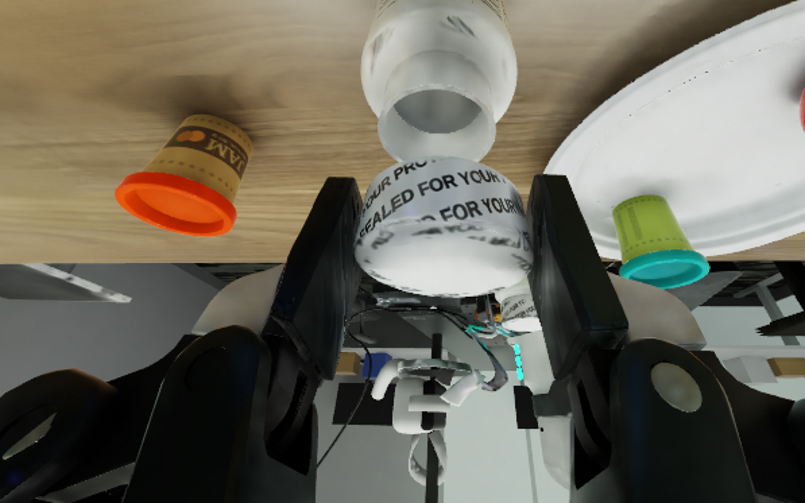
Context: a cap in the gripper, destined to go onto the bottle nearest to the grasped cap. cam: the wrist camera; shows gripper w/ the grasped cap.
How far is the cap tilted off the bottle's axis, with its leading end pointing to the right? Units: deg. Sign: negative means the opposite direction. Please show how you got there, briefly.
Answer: Leading end at [443, 206]
10 mm back along its center line: [442, 241]
If it were straight, that would be at [443, 242]
The difference has a component of 0.7 px to the left
At about 4.34 px/mm, that's 0.7 / 4.34 = 0.2 mm
Its back end leans asin(0.2 / 10) = 1° that way, so its leading end points to the right
Answer: 1
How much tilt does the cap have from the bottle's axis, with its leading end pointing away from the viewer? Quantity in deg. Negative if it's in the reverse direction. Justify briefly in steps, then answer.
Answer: Leading end at [443, 206]
10 mm back along its center line: [442, 241]
If it were straight, that would be at [443, 242]
The difference has a component of 0.5 px toward the viewer
At about 2.04 px/mm, that's 0.5 / 2.04 = 0.2 mm
Its back end leans asin(0.2 / 10) = 1° that way, so its leading end points away from the viewer
Answer: 1
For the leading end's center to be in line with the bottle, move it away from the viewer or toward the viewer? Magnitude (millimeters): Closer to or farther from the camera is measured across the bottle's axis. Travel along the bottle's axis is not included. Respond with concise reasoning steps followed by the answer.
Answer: Leading end at [443, 206], bottle at [436, 136]
Gap along the axis ≈ 17.4 mm
Pushed straight on, it lands at [444, 154]
Its miss has a component of 18.5 px away from the viewer
Scale that way ≈ 2.65 px/mm
Offset = 18.5 / 2.65 = 7.0 mm
Answer: Toward, 7.0 mm
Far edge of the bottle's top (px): [436, 174]
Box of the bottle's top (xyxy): [377, 84, 496, 174]
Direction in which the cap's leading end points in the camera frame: [0.04, -0.81, 0.59]
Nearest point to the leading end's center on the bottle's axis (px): [434, 189]
